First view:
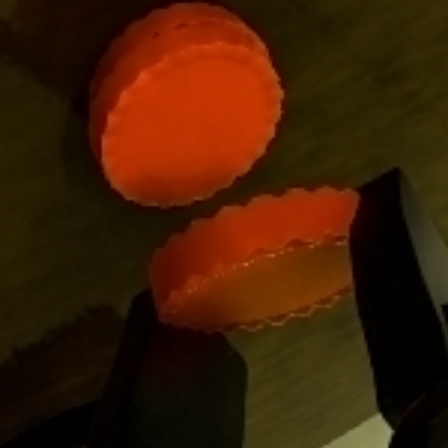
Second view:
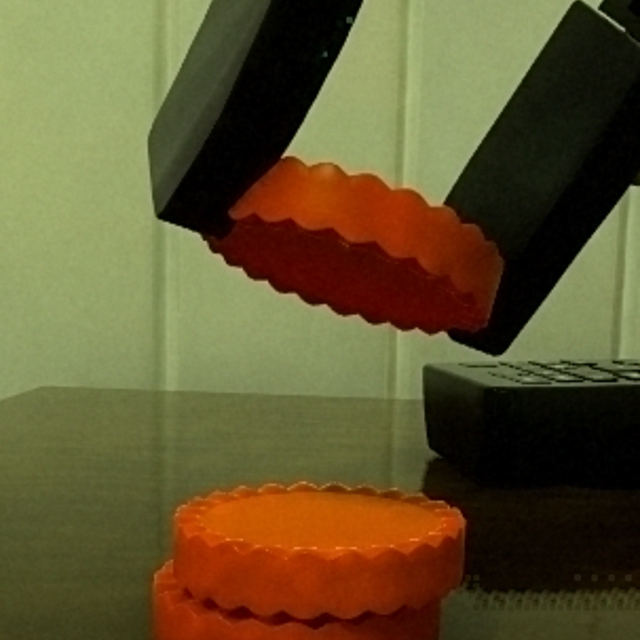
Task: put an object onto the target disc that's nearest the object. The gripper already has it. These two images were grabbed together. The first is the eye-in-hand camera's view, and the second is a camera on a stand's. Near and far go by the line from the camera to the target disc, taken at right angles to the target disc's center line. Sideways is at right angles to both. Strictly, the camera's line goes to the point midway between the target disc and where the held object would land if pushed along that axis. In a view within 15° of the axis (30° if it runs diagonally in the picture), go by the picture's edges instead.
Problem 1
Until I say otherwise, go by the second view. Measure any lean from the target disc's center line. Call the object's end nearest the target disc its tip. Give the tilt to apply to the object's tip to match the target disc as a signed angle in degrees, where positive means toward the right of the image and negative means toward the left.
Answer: +15°
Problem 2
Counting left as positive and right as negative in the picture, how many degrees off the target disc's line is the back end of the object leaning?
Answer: -15°
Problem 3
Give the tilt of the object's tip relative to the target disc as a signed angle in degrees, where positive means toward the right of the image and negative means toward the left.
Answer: -15°
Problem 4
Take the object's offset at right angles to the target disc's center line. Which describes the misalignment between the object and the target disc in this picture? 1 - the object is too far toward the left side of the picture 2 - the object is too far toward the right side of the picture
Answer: 2
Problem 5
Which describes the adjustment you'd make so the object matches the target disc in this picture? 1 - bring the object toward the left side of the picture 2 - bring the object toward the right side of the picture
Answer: 1
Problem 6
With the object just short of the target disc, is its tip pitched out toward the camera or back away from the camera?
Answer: Out toward the camera
